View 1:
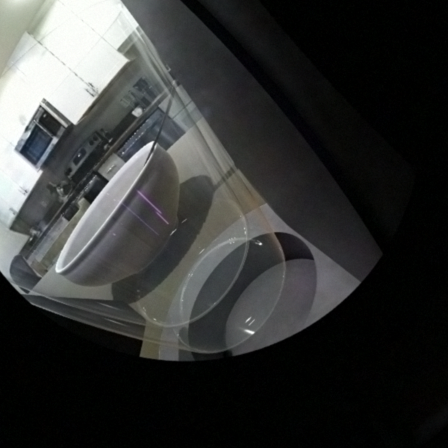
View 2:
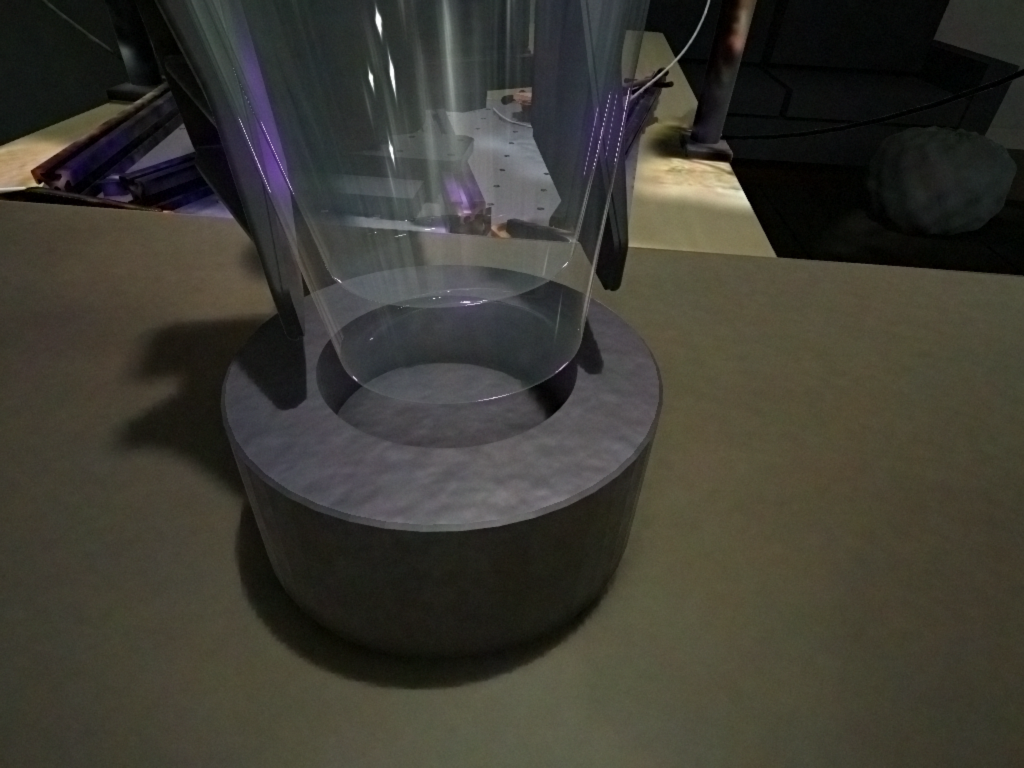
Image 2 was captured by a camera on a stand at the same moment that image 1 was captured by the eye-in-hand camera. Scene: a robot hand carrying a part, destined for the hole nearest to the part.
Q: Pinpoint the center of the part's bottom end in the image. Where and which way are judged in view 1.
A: [223, 286]

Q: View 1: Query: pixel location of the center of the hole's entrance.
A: [244, 299]

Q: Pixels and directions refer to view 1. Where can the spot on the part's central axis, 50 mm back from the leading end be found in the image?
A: [110, 199]

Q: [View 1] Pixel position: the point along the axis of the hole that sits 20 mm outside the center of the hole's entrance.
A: [204, 271]

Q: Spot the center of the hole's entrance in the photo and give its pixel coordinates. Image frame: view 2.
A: [449, 358]

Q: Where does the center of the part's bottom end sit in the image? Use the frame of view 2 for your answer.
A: [462, 341]

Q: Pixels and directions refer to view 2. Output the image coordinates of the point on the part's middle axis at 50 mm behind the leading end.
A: [434, 73]

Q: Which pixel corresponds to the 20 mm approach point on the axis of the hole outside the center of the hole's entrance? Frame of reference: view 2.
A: [447, 277]

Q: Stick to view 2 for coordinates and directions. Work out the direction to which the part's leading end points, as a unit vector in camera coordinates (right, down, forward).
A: [0.05, 0.85, 0.52]

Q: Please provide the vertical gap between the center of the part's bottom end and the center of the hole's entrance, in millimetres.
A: 7.1 mm

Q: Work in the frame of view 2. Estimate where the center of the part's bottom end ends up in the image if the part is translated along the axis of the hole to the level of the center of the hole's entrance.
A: [462, 369]

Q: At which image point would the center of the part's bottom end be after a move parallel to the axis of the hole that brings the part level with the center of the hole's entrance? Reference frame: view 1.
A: [236, 295]

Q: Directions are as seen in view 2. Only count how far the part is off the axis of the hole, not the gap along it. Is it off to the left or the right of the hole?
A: right

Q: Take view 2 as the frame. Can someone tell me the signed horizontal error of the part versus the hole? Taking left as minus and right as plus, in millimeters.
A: +2.9 mm

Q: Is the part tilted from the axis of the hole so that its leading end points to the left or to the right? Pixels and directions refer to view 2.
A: Right

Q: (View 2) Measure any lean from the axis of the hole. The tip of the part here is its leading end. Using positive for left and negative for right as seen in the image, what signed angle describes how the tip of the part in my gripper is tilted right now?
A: -5°

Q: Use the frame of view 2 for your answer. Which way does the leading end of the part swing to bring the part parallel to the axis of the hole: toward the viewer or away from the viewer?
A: Away

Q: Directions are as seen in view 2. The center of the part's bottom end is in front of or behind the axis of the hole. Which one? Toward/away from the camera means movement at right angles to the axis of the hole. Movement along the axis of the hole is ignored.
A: In front

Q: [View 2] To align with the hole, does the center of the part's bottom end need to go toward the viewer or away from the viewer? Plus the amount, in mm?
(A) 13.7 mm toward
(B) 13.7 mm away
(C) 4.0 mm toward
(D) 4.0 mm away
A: D
